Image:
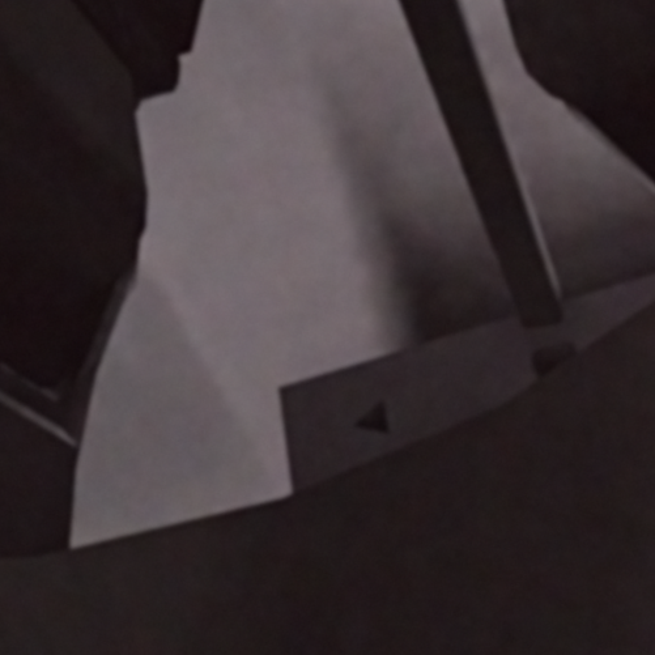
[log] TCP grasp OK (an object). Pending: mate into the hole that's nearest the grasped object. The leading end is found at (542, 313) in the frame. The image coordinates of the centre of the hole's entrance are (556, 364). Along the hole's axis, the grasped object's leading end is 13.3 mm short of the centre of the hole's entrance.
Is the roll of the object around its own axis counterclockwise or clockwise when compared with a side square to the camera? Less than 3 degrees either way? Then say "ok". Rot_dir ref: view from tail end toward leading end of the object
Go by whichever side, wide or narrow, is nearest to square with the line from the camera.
clockwise
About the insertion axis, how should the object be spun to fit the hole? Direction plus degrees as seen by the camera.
CCW 7.9°
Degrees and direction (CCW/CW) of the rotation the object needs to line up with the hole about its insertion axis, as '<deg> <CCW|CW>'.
7.9 CCW
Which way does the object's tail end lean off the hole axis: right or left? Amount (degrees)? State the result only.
left, 0.2 degrees
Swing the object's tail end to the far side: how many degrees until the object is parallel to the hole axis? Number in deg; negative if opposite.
+0.5
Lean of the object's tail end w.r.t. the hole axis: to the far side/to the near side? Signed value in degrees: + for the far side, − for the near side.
-0.5
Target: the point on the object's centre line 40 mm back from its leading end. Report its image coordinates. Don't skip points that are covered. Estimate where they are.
(474, 120)
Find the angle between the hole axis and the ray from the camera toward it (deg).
29.4 degrees
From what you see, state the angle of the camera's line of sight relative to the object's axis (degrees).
30.9 degrees
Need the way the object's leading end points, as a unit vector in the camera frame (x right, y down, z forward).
[0.19, 0.61, 0.77]
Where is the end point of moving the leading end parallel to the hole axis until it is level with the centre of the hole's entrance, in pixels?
(559, 363)
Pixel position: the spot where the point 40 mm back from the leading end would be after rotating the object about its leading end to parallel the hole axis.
(474, 117)
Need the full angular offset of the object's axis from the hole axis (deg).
0.6 degrees
